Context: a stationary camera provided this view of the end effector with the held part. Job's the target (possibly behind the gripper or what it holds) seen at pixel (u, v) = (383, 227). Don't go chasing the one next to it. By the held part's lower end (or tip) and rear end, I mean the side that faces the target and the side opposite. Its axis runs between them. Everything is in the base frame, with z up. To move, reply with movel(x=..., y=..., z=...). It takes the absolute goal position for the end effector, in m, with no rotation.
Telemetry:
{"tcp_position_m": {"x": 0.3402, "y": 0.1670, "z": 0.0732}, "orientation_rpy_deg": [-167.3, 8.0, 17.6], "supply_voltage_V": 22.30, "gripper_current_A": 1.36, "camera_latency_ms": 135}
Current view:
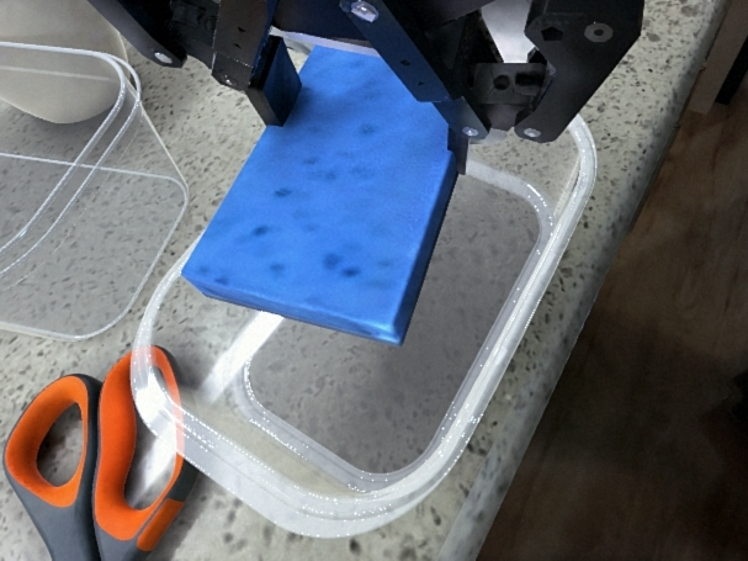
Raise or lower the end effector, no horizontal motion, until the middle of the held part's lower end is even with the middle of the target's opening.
movel(x=0.3402, y=0.1670, z=0.0615)

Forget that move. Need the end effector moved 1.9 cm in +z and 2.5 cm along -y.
movel(x=0.3402, y=0.1420, z=0.0922)
